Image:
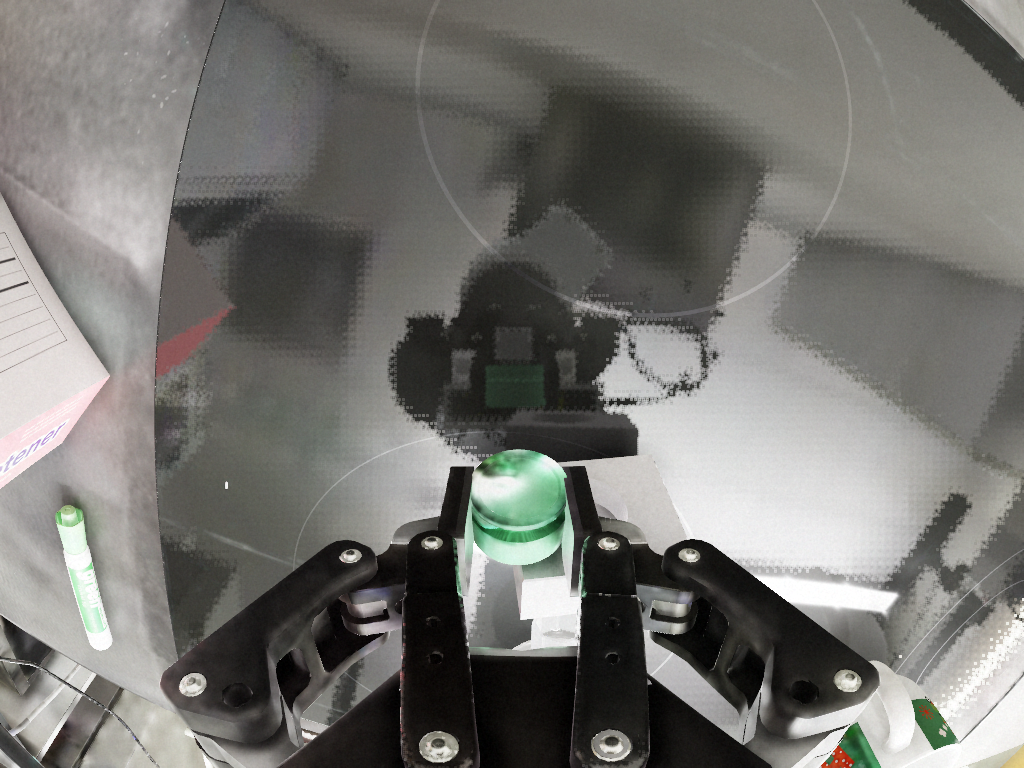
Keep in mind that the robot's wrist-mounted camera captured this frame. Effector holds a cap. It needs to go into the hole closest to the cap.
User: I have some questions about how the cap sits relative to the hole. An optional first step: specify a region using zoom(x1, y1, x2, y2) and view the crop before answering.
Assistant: zoom(340, 360, 700, 720)
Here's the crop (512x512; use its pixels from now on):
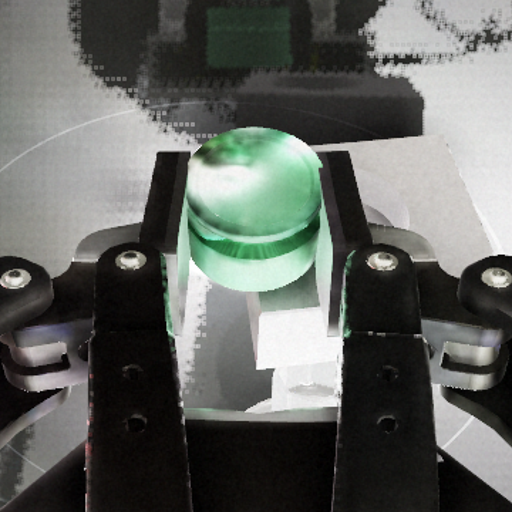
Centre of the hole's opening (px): (343, 214)
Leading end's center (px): (253, 234)
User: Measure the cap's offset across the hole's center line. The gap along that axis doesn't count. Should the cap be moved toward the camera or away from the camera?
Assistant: away from the camera
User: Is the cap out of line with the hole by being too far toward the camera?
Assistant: Yes
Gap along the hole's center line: 4.5 mm
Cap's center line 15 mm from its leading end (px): (253, 193)
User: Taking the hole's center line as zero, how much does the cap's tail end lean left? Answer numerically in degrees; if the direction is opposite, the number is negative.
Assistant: 1
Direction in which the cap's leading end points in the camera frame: [0.01, 0.77, 0.63]
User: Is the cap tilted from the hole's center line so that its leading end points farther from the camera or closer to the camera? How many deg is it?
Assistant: Farther, 3 degrees
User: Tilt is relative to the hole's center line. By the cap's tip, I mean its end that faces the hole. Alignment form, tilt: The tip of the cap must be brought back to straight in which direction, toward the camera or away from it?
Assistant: The tip must be brought back 3° toward the camera.
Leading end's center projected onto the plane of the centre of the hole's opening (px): (252, 246)
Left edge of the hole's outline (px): (277, 208)
